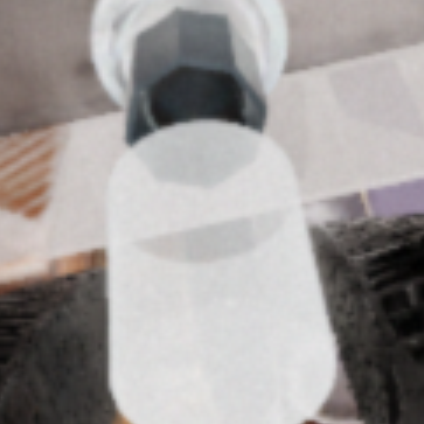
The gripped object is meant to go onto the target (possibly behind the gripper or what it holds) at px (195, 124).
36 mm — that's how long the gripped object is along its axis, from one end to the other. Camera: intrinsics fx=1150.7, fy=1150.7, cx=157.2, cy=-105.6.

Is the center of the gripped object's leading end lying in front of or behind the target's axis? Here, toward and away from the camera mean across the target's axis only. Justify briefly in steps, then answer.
Leading end at (201,194), target at (195,124)
Gap along the axis ≈ 16.6 mm
Pushed straight on, it lands at (198,147)
Its miss has a component of 23.4 px away from the viewer
Scale that way ≈ 5.18 px/mm
Offset = 23.4 / 5.18 = 4.5 mm
So: behind

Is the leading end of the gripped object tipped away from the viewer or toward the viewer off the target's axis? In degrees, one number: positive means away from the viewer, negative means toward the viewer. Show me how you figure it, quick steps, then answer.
Leading end at (201,194)
30 mm back along its center line: (220,346)
If it were straight, that would be at (209,304)
The difference has a component of 47.2 px away from the viewer
At about 6.27 px/mm, that's 47.2 / 6.27 = 7.5 mm
Its rear end leans asin(7.5 / 30) = 14° that way, so its leading end points toward the viewer
So: -14

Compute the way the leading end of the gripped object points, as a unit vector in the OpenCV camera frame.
[-0.05, -0.48, 0.87]

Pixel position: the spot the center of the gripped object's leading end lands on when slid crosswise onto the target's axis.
(198,169)
